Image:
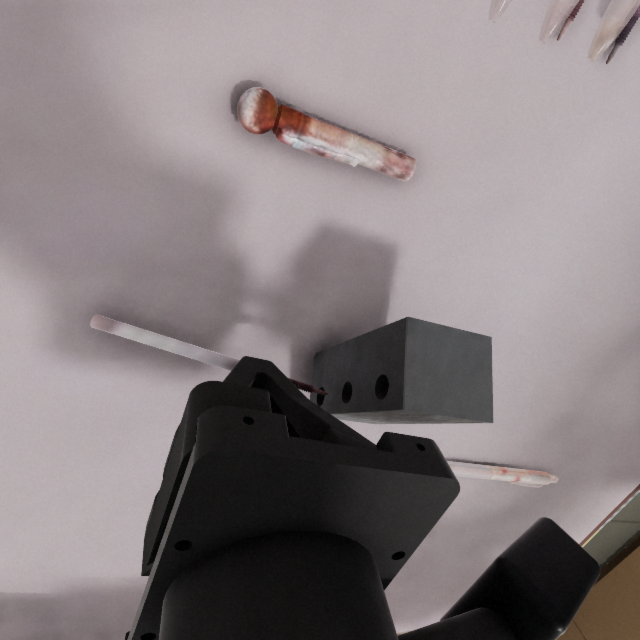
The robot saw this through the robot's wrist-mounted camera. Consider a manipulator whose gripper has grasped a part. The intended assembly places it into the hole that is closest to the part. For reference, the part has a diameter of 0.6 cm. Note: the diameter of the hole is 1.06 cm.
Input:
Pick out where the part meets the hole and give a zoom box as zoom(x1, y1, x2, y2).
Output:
zoom(280, 350, 380, 450)
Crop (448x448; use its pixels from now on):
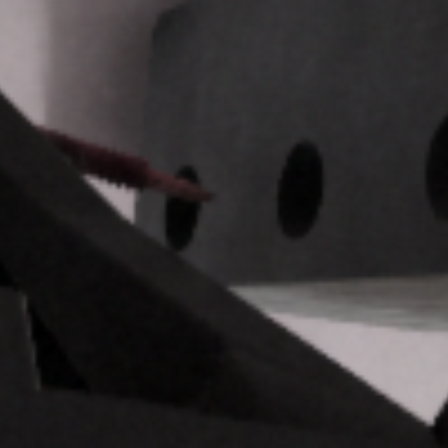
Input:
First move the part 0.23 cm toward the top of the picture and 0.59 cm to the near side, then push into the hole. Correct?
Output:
No. Swing the part's rear end 8 degrees toward the bottom of the picture and 10 degrees to the near side, pivoting on its leading end. Then make that move, and slide it straight in.
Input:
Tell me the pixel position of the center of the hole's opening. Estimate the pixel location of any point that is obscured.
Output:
x=300, y=190
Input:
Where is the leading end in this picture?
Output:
x=213, y=198
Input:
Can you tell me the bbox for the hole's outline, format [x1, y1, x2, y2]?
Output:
[277, 140, 323, 241]
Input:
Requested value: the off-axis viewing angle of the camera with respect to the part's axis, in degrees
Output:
76
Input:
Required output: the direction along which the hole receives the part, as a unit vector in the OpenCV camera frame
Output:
[0.91, 0.20, 0.36]
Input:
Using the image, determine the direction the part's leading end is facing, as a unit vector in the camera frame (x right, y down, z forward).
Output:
[0.93, 0.32, 0.18]
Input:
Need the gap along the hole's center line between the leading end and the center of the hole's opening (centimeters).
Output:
0.71
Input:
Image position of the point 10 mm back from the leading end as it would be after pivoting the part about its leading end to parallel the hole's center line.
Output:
x=128, y=185
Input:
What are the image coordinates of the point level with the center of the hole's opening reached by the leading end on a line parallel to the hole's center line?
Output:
x=273, y=207
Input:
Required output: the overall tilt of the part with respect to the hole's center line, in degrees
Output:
13
